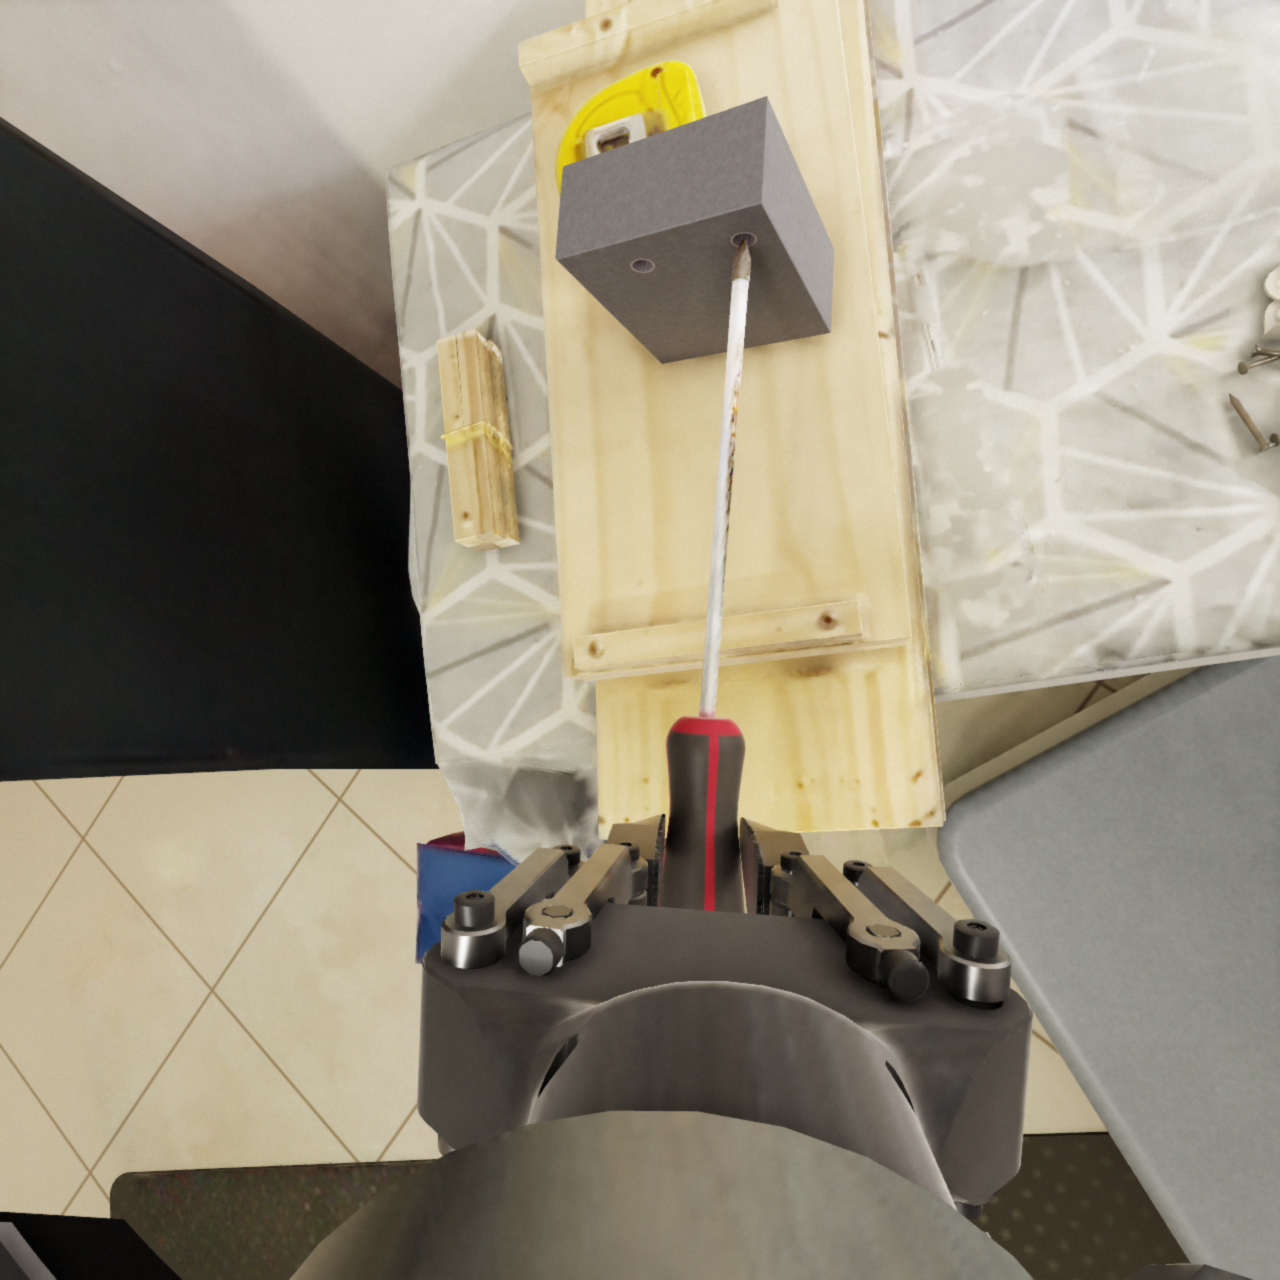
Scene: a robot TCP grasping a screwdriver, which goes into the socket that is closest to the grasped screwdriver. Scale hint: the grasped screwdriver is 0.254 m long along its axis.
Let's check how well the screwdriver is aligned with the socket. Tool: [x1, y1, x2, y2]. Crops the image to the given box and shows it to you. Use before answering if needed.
[690, 220, 800, 330]
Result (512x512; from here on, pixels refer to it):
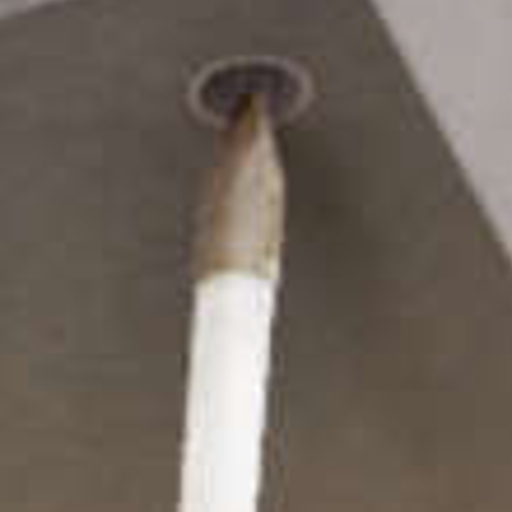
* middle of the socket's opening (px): (249, 92)
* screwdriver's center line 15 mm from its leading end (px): (237, 324)
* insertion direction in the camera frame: [0.07, -0.99, 0.11]
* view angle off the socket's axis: 56 degrees
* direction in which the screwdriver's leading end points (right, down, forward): [0.05, -1.00, 0.03]
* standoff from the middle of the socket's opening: 0.7 mm
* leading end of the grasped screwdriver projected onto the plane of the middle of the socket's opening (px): (249, 88)

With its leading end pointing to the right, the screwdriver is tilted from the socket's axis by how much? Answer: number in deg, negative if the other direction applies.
0

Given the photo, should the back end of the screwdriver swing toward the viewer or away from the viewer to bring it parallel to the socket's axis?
toward

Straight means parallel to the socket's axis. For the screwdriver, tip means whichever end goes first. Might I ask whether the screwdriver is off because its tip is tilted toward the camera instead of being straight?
Yes
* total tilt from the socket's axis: 4 degrees
